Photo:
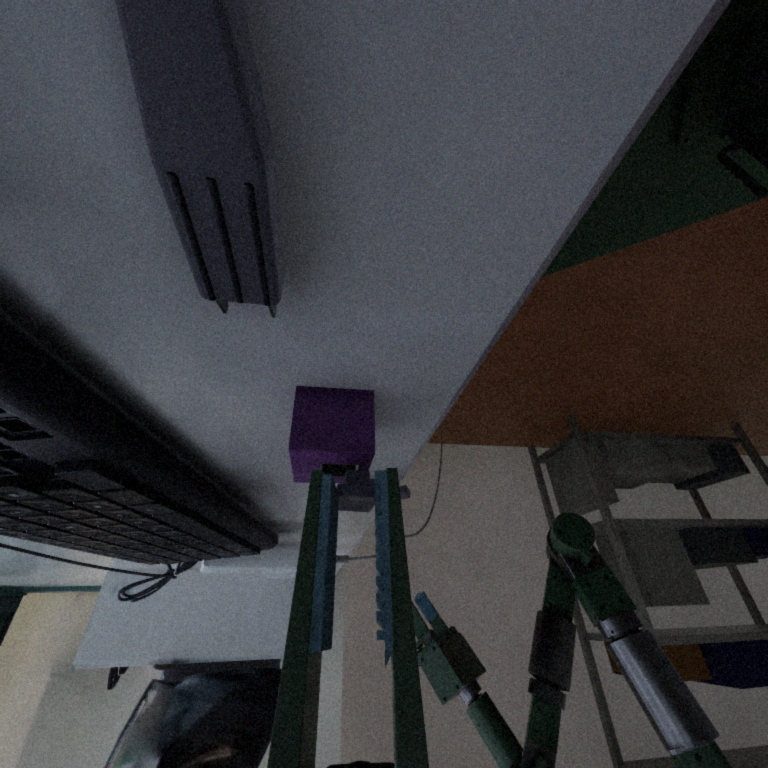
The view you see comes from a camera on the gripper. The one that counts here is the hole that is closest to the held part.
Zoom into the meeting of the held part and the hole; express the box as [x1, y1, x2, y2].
[310, 430, 430, 550]
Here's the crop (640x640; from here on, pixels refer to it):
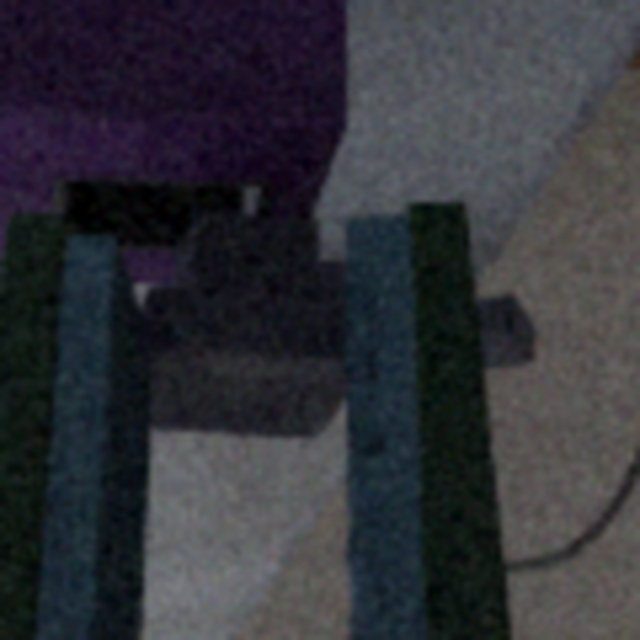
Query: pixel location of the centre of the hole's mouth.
(159, 216)
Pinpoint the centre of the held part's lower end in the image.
(245, 241)
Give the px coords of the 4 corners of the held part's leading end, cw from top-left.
(197, 209), (319, 220), (291, 271), (175, 261)
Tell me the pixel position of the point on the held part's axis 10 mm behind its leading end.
(242, 377)
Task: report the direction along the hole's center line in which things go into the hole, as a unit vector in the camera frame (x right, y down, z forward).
[-0.03, -0.84, 0.54]
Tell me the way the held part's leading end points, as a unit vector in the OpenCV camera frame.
[-0.03, -0.78, 0.63]
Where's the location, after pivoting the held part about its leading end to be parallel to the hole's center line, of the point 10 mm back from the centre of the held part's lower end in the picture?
(244, 382)
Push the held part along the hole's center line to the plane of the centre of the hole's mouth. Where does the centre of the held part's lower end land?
(246, 216)
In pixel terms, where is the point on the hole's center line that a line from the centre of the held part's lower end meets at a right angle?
(158, 241)
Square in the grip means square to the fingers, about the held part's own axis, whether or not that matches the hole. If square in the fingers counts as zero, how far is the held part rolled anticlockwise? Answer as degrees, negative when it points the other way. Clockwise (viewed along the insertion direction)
-15
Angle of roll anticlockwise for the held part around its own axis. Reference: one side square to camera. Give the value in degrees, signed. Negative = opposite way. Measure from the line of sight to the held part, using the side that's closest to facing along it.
-11
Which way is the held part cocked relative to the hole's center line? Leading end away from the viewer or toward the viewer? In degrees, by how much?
6° away
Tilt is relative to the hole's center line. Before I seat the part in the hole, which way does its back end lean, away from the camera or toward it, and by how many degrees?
Toward the camera, by 6 degrees.
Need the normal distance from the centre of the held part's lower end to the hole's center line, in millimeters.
6
